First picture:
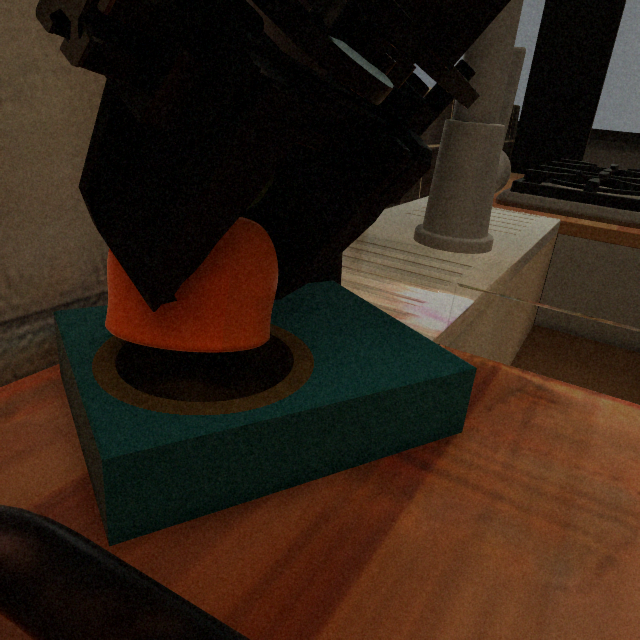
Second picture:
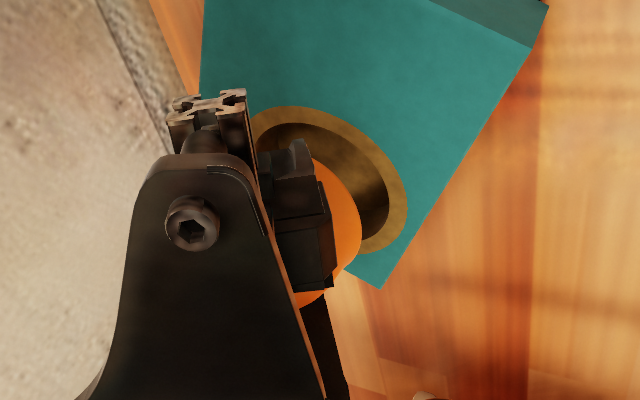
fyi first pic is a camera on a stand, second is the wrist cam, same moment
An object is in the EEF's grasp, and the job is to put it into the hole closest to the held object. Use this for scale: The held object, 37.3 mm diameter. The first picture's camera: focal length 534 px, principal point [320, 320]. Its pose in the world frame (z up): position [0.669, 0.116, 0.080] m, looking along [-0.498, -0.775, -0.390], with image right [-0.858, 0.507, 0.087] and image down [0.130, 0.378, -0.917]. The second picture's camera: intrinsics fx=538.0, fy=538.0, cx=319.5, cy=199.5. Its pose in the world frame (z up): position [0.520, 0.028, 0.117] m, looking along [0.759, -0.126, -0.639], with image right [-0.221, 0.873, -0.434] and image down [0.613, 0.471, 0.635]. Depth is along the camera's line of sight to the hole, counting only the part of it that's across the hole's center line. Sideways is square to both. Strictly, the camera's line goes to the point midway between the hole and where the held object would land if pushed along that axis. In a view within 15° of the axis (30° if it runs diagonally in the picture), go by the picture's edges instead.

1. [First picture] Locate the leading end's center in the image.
[190, 331]
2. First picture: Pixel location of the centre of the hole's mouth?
[207, 355]
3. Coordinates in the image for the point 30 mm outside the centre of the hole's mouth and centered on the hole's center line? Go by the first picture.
[207, 233]
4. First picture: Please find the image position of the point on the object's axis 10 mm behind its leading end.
[194, 289]
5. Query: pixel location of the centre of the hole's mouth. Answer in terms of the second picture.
[317, 187]
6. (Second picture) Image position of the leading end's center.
[303, 212]
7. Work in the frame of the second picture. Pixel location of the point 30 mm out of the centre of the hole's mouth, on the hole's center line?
[262, 265]
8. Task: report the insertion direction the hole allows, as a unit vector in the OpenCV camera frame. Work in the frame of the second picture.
[0.43, -0.63, 0.64]
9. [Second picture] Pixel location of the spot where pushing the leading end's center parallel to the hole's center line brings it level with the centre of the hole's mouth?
[314, 196]
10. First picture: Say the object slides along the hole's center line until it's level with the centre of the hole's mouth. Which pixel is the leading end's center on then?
[190, 358]
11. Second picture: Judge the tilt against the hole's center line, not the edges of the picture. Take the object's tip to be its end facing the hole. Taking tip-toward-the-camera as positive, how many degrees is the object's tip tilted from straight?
-7 degrees
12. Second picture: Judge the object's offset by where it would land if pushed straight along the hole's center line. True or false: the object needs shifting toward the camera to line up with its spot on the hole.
True
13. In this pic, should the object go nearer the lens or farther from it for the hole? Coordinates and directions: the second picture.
Nearer
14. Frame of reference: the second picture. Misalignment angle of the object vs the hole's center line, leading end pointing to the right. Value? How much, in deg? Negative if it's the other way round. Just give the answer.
+11
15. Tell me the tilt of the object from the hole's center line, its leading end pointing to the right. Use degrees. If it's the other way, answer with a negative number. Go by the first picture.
-5
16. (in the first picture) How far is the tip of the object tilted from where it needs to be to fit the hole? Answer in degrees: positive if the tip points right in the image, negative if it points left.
-5°
